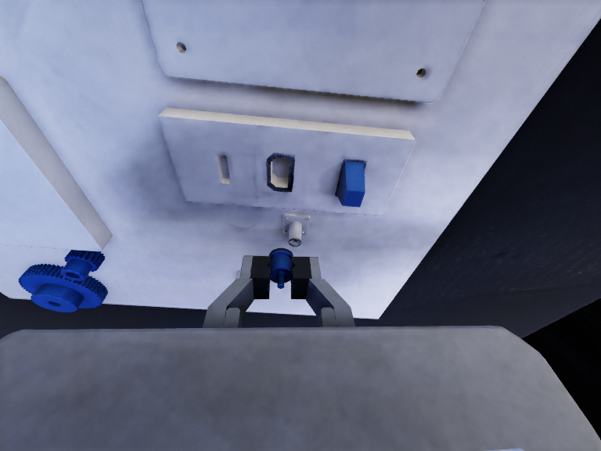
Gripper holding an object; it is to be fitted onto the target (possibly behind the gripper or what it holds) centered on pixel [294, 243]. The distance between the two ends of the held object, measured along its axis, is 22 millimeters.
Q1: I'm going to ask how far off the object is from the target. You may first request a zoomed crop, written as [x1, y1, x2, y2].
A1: [230, 230, 330, 330]
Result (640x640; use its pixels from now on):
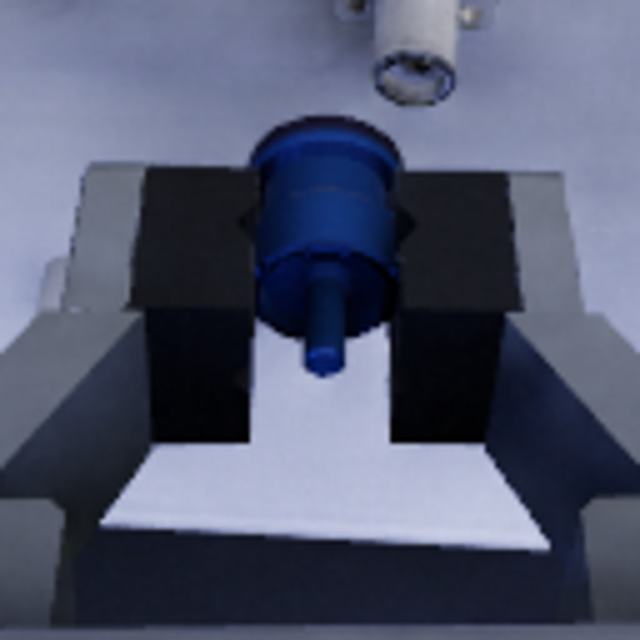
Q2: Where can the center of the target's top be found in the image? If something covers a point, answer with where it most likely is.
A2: (414, 82)
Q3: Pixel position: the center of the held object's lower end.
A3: (325, 168)
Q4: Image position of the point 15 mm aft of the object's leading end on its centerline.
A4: (324, 298)
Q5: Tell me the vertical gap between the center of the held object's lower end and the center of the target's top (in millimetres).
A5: 13.1
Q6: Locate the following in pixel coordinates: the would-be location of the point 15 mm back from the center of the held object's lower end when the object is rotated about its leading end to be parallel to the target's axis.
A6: (312, 312)
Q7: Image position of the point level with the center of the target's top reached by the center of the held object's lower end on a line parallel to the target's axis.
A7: (335, 58)
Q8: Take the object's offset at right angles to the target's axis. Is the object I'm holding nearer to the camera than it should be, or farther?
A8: It's nearer than it should be.
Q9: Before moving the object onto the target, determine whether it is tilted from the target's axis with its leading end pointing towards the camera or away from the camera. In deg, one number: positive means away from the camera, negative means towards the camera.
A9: 8
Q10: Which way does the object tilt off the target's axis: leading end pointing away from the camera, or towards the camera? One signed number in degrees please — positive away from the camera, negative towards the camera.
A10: 8
